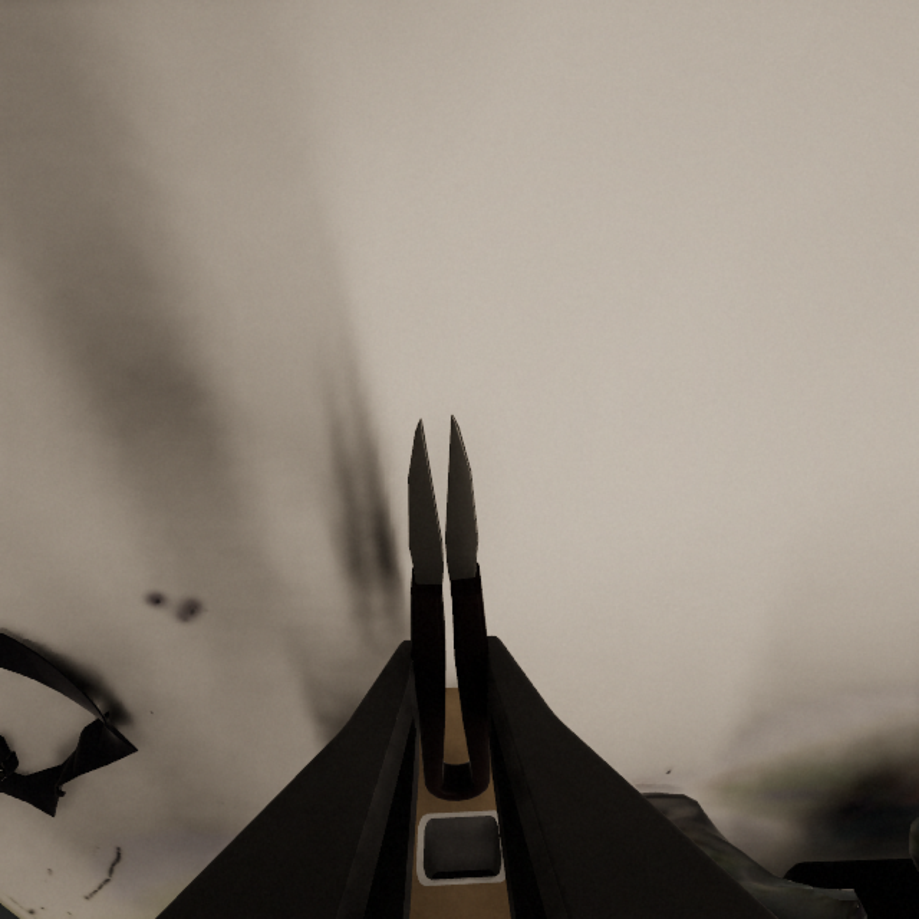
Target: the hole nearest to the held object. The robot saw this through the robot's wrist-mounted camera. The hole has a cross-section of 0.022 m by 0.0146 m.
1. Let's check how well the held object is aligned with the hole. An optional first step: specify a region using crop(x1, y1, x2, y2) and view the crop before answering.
crop(340, 599, 660, 919)
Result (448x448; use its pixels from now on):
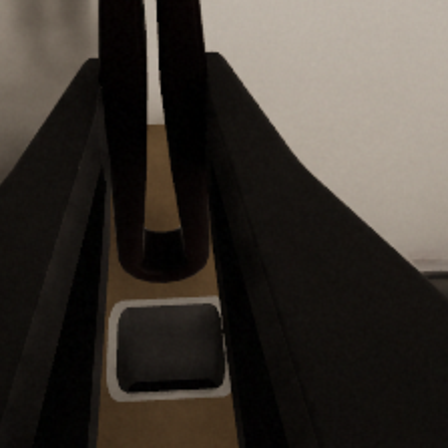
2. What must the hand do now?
It's lined up and straight, so slide it straight in.
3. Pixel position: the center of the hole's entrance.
(170, 346)
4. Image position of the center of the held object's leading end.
(164, 263)
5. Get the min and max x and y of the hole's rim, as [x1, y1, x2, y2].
[115, 302, 227, 393]
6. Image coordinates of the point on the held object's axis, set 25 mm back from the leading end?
(160, 185)
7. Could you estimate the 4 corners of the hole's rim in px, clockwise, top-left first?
(117, 307), (219, 302), (227, 388), (115, 393)
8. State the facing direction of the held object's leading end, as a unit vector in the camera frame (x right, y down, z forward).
[0.03, 0.87, 0.49]
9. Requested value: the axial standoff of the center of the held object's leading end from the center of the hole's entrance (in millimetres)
28
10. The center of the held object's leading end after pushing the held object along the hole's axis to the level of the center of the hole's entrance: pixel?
(168, 335)
